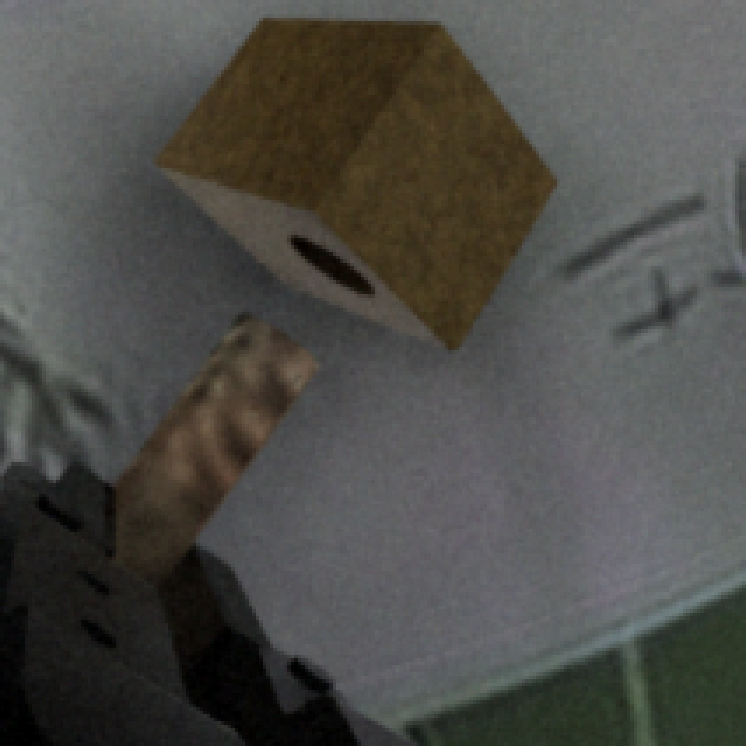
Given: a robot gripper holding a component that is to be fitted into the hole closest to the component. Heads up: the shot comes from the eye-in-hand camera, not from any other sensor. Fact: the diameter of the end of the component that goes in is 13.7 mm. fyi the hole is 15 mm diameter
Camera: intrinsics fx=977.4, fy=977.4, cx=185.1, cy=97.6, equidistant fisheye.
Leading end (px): [280, 337]
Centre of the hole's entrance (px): [331, 266]
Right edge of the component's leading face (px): [321, 365]
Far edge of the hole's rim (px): [325, 274]
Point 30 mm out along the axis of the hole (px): [211, 435]
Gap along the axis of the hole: 13 mm
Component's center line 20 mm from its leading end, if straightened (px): [197, 452]
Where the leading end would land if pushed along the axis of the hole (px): [333, 262]
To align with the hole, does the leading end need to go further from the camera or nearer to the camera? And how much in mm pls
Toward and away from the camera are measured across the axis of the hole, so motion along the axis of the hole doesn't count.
Can't tell exactly from this view: probably between 0 mm and 10 mm further. A closer look or another angle would help.
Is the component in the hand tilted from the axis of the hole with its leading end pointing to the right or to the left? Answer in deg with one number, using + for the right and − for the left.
-0.1
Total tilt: 0.4 degrees
